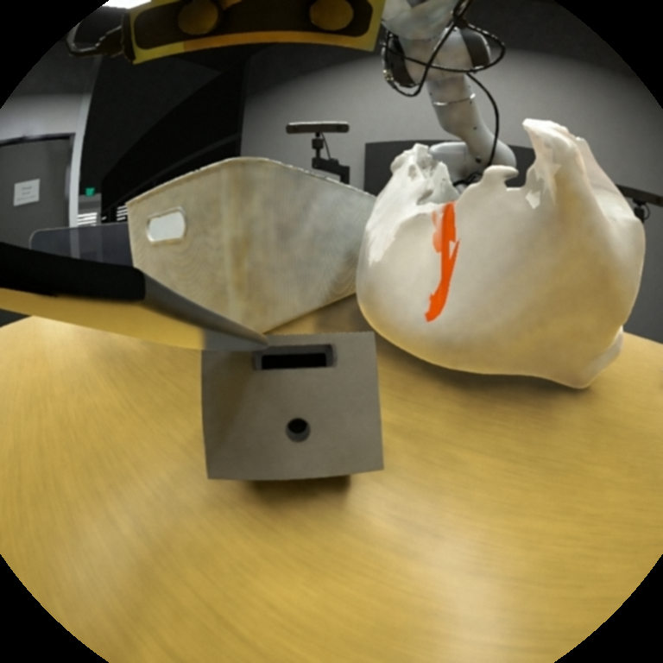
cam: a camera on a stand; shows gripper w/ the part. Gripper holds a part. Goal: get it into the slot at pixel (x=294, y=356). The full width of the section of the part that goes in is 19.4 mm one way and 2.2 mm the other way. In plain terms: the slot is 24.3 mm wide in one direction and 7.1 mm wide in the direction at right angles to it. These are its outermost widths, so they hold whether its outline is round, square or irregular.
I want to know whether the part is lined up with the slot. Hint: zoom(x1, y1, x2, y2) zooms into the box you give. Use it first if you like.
zoom(130, 150, 390, 410)
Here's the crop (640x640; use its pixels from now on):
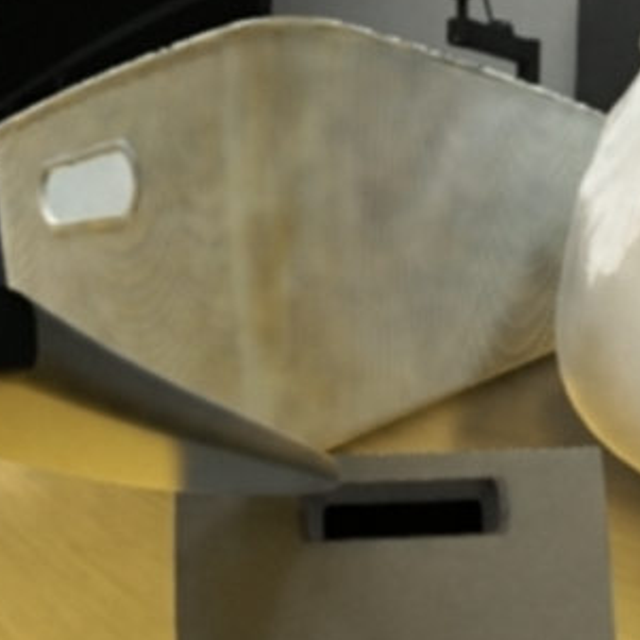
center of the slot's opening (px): (403, 508)
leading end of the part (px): (276, 486)
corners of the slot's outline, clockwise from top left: (306, 483), (497, 477), (501, 532), (307, 540)
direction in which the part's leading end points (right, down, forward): [-0.13, 0.11, 0.99]
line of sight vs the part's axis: 11°
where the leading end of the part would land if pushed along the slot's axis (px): (278, 488)
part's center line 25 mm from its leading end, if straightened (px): (227, 437)
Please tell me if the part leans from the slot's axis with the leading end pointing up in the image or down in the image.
up
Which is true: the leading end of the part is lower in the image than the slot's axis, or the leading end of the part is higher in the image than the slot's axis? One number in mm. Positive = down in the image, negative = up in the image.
-2.0
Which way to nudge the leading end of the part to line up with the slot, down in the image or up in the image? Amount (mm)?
2.0 mm down
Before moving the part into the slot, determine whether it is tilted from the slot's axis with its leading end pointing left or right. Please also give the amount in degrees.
0°
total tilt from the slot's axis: 7°
